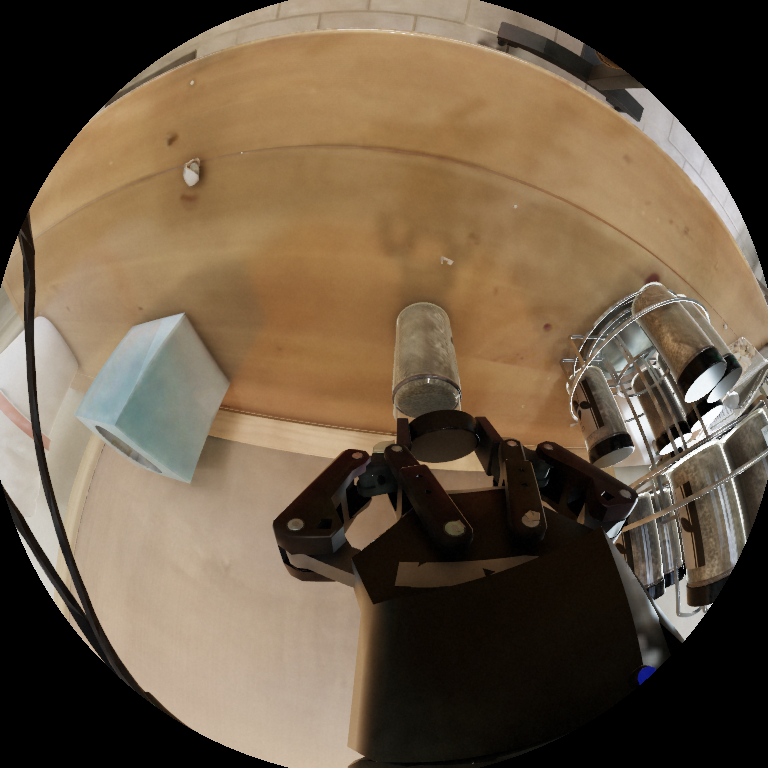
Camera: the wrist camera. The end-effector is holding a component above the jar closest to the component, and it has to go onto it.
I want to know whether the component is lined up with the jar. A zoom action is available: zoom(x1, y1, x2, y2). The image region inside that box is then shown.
zoom(350, 310, 520, 480)
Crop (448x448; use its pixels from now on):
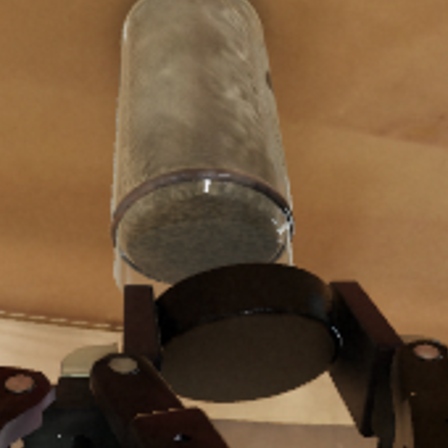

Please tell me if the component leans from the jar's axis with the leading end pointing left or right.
Left

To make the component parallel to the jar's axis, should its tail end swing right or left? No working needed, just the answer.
Left

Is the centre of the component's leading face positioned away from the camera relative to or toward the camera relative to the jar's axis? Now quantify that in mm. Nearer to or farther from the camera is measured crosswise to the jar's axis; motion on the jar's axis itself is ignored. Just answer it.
Away, 12.8 mm

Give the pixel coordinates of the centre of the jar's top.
(203, 276)

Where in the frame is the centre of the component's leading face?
(240, 316)

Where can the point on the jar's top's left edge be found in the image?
(114, 280)

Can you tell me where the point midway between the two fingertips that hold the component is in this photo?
(237, 315)

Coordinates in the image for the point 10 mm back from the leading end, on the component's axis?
(244, 354)

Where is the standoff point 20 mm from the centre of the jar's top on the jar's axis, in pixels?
(205, 355)

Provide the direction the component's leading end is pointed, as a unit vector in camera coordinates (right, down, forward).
[0.00, -0.76, 0.66]

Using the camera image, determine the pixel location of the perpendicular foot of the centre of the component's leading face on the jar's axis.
(204, 289)

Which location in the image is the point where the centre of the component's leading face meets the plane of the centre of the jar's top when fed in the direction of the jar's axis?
(239, 304)

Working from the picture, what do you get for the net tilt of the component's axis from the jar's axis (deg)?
4.0 deg
